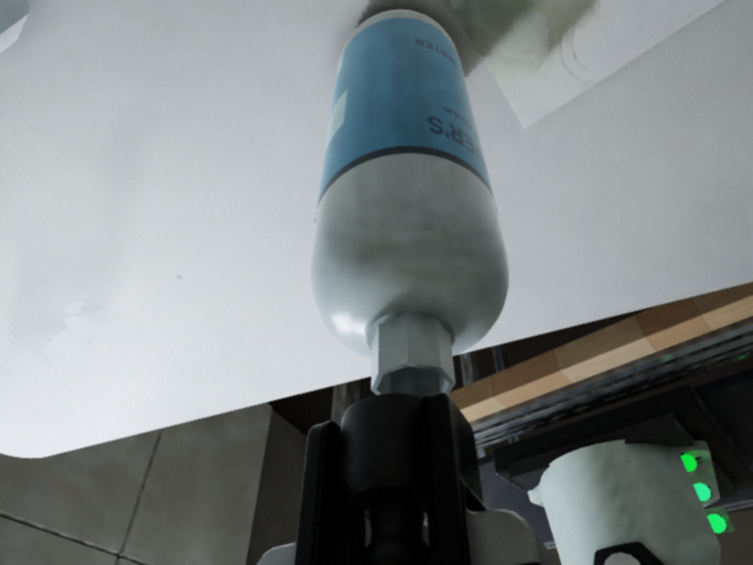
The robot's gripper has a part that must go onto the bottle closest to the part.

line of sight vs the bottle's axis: 58°
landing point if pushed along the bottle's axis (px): [393, 395]
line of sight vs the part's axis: 62°
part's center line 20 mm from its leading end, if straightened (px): [395, 496]
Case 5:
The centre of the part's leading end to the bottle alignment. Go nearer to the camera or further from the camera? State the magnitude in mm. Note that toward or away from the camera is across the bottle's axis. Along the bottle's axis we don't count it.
nearer, 4 mm
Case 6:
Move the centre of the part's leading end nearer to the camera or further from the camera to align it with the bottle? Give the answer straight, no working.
nearer
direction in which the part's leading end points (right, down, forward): [0.00, -0.73, 0.69]
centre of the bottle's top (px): [412, 386]
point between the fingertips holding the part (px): [391, 424]
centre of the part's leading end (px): [393, 418]
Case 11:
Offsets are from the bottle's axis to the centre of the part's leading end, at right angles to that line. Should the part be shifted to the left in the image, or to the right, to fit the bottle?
It should be shifted to the right.
